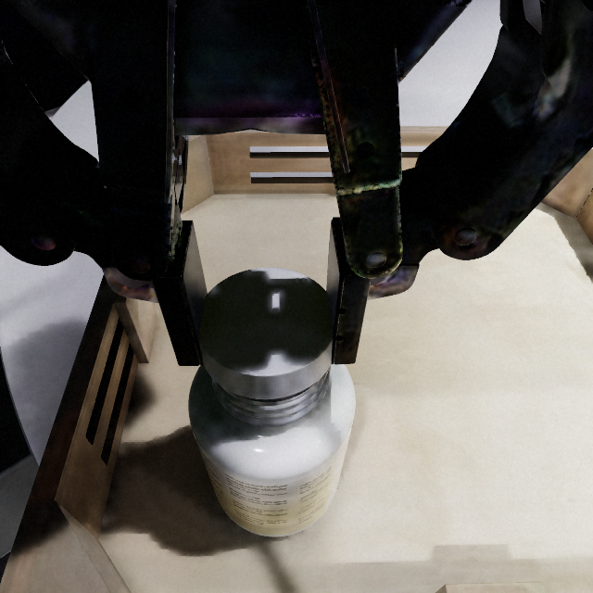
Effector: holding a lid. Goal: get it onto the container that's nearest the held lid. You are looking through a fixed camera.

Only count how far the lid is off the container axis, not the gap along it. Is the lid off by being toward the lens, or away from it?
Away from the lens, 2.2 mm.
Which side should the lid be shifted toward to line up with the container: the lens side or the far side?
the lens side
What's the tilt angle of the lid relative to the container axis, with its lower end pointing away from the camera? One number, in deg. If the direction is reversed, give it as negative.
-1
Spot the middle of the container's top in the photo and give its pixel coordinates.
[270, 350]
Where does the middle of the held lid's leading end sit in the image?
[268, 340]
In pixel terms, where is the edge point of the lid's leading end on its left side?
[200, 344]
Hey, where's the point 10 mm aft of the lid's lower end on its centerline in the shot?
[266, 318]
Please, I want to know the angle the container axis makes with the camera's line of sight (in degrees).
35
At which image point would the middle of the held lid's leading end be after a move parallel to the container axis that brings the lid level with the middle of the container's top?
[268, 344]
